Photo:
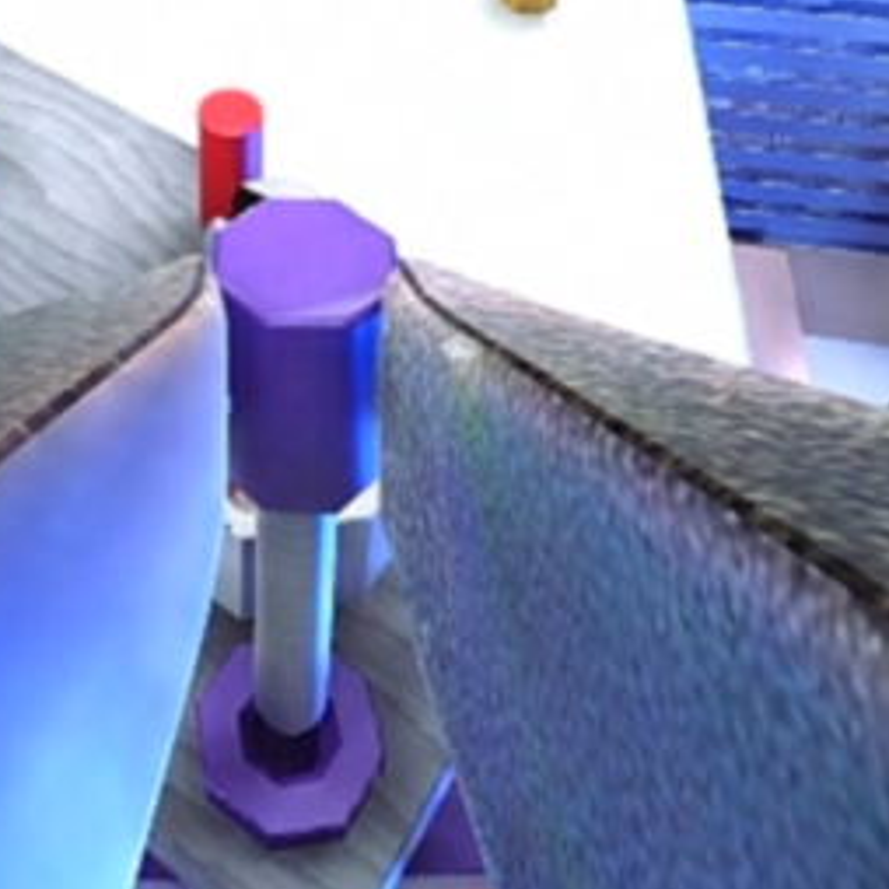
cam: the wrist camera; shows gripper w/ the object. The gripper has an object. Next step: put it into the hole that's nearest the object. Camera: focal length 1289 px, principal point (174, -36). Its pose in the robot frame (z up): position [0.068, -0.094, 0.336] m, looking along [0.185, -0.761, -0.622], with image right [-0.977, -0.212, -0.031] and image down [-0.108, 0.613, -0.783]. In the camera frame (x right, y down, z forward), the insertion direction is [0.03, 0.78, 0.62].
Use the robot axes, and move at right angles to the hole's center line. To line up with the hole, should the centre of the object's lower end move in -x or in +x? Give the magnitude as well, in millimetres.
0 mm
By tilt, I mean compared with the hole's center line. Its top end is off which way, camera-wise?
Away from the camera.
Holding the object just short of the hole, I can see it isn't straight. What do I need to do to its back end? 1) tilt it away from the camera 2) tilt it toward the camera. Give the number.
2
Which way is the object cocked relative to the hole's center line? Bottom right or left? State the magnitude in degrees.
right, 1°
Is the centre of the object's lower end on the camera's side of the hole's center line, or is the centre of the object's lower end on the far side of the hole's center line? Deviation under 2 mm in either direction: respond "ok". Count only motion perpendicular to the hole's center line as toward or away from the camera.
ok
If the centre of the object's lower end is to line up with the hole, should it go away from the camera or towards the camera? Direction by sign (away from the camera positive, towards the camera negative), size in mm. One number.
-1
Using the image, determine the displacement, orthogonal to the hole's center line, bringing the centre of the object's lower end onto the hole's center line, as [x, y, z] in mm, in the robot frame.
[-0.1, 0.5, 0.0]
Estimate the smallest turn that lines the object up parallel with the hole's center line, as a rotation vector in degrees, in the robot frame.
[-7, -1, 0]
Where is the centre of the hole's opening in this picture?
(289, 729)
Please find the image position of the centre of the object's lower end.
(289, 715)
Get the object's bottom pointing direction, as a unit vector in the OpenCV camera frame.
[0.03, 0.85, 0.53]
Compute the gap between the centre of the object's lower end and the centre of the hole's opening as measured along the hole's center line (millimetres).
2 mm
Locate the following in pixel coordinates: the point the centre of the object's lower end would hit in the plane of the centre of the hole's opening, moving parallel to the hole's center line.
(288, 723)
